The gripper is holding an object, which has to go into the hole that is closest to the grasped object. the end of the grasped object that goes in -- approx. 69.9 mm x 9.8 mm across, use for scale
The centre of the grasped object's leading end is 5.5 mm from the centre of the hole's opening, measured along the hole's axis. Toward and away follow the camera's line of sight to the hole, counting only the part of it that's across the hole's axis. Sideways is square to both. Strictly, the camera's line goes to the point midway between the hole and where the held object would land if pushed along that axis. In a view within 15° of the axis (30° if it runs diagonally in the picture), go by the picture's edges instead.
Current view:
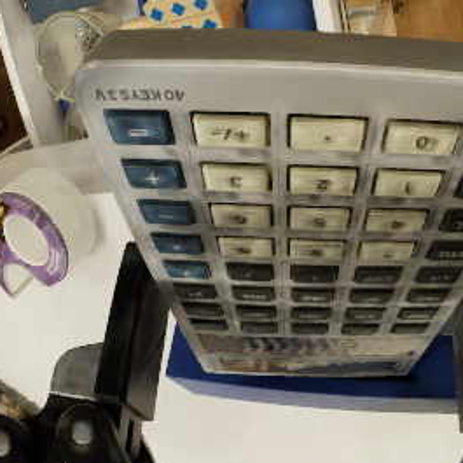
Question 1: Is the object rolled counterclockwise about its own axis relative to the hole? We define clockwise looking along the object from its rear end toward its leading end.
yes
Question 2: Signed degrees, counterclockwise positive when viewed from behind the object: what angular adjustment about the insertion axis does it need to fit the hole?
-6
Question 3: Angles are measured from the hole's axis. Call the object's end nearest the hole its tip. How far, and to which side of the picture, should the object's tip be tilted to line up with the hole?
9° to the right
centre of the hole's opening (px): (320, 362)
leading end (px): (306, 364)
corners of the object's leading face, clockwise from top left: (207, 347), (404, 351), (406, 375), (205, 372)
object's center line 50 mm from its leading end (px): (310, 310)
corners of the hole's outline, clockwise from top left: (228, 340), (421, 352), (420, 382), (223, 368)
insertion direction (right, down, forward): [0.05, 0.57, 0.82]
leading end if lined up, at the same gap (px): (319, 358)
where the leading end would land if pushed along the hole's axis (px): (308, 367)
